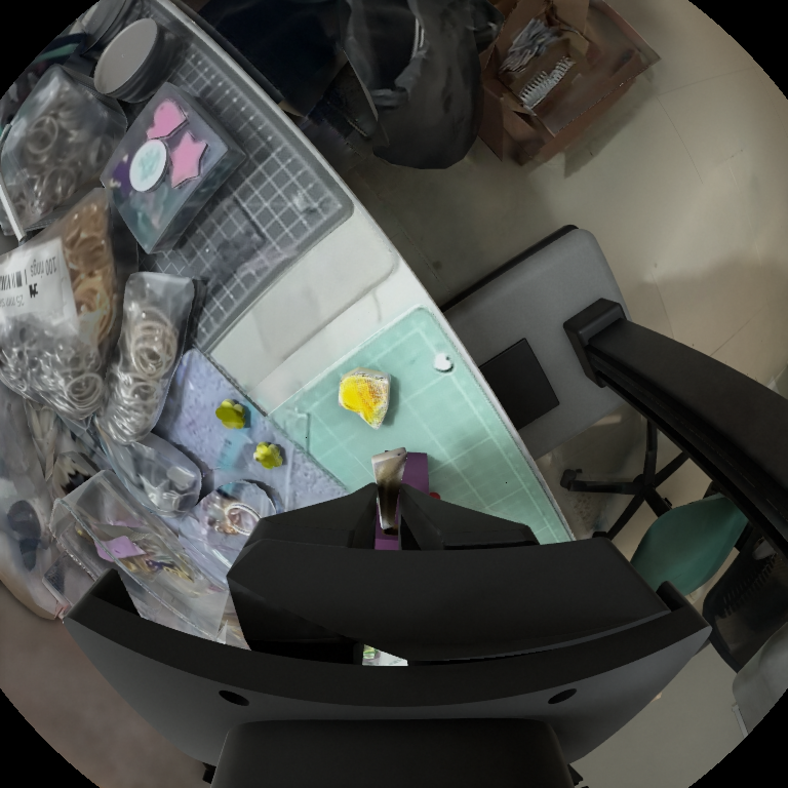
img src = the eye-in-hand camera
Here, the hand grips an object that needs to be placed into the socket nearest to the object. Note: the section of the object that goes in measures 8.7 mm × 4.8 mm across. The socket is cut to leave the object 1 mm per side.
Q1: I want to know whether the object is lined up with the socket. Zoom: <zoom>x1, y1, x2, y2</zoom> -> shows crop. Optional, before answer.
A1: <zoom>340, 460, 450, 570</zoom>
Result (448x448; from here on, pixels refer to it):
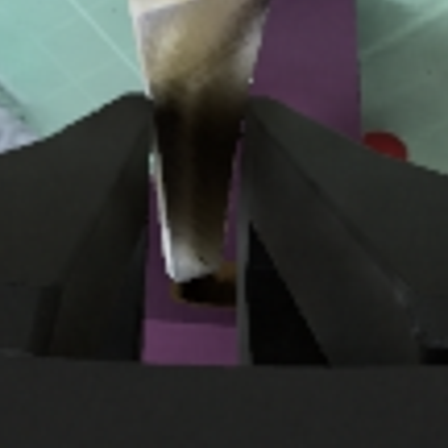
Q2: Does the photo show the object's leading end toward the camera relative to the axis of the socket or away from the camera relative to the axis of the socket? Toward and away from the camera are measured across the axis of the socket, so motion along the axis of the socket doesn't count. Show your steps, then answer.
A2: Leading end at (192, 264), socket at (224, 284)
Gap along the axis ≈ 4.7 mm
Pushed straight in, it lands at (191, 293)
Its miss has a component of 11.5 px toward the camera
Scale that way ≈ 6.28 px/mm
Offset = 11.5 / 6.28 = 1.8 mm
Answer: toward
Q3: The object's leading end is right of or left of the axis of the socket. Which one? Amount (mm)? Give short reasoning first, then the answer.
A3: Leading end at (192, 264), socket at (224, 284)
Gap along the axis ≈ 4.7 mm
Pushed straight in, it lands at (191, 293)
Its miss has a component of 33.2 px left
Scale that way ≈ 8.93 px/mm
Offset = 33.2 / 8.93 = 3.7 mm
Answer: 3.7 mm left
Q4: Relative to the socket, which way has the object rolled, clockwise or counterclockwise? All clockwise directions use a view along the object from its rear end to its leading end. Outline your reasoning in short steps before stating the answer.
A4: Across its leading end, its midline runs from (166, 269) to (218, 260)
Matched to the socket, that would run from (165, 262) to (219, 266)
So it's rolled about 18° counterclockwise
Answer: counterclockwise
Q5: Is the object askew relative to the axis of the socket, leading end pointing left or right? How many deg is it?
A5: 0 deg
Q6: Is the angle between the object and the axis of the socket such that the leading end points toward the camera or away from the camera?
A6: away
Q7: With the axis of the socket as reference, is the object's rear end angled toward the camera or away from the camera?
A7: toward
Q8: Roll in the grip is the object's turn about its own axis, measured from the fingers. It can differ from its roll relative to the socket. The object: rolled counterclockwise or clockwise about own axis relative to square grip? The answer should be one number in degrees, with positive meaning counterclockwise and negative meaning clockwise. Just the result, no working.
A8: 14
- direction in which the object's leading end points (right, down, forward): [-0.04, 0.86, 0.50]
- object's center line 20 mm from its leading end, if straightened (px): (198, 127)
